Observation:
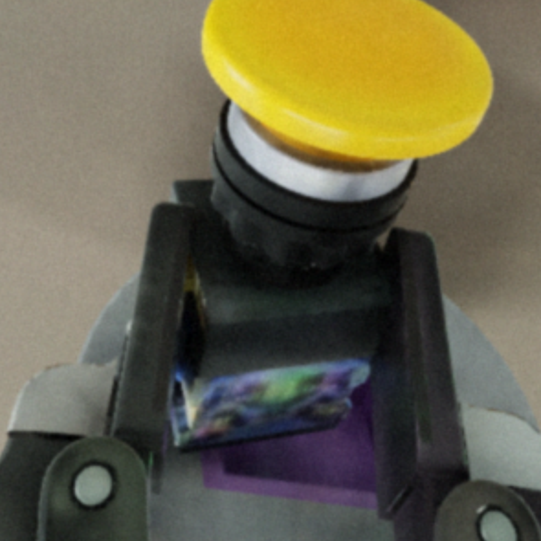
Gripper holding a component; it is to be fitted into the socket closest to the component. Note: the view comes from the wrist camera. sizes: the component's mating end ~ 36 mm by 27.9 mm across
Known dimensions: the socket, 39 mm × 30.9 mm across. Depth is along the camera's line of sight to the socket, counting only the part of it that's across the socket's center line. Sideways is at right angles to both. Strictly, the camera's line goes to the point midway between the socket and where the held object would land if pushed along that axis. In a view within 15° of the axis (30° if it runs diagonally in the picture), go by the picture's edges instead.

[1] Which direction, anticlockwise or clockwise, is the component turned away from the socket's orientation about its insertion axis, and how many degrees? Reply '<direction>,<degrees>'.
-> anticlockwise,17

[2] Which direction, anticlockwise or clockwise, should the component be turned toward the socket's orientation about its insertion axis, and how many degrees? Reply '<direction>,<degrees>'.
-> clockwise,17

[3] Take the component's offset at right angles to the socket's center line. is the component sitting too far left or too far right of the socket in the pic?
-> too far left

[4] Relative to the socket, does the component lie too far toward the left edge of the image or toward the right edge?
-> It lies too far toward the left edge.

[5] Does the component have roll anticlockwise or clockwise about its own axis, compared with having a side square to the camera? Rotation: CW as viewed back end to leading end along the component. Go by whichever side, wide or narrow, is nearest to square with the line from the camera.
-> anticlockwise
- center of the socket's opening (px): (316, 405)
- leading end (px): (241, 372)
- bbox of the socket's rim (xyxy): [211, 323, 426, 499]
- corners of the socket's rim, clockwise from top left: (221, 323), (402, 350), (426, 499), (211, 471)
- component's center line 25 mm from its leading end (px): (268, 291)
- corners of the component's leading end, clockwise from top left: (141, 321), (301, 305), (348, 427), (165, 457)
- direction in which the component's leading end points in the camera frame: [-0.18, 0.77, 0.61]
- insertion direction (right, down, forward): [-0.19, 0.77, 0.61]
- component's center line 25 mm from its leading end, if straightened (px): (269, 291)
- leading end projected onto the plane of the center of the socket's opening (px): (240, 376)
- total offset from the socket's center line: 15.5 mm
